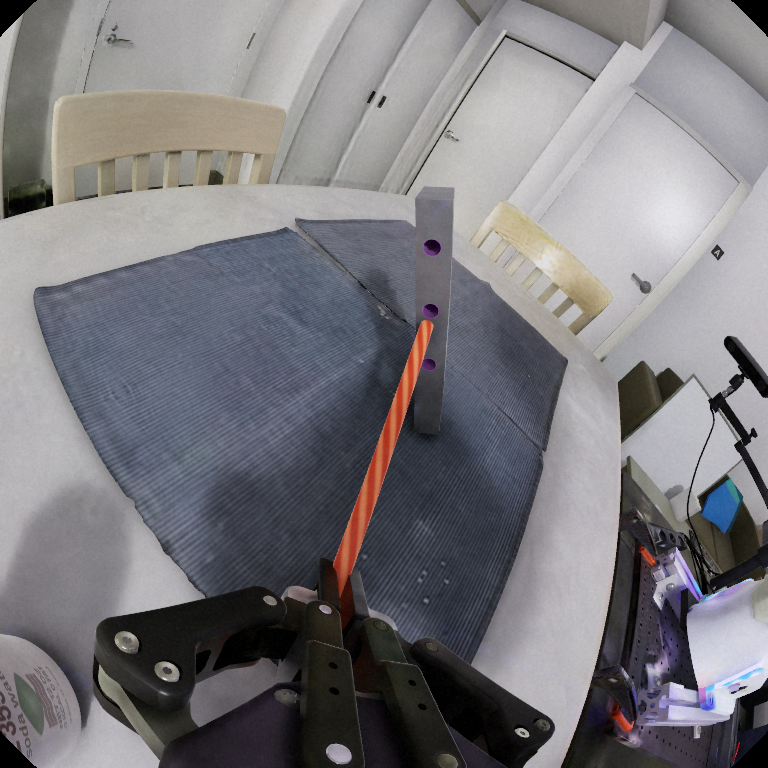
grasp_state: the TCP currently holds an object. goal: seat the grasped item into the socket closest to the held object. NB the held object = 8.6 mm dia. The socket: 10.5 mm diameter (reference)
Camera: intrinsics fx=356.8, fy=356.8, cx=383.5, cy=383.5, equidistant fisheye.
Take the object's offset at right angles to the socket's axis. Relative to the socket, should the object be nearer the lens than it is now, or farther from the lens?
Nearer
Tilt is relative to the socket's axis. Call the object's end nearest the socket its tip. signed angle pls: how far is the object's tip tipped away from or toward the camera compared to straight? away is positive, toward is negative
-11.6°
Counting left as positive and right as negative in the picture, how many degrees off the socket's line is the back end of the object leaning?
5.1°
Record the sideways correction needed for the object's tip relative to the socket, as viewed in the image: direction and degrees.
Left, 5.1°
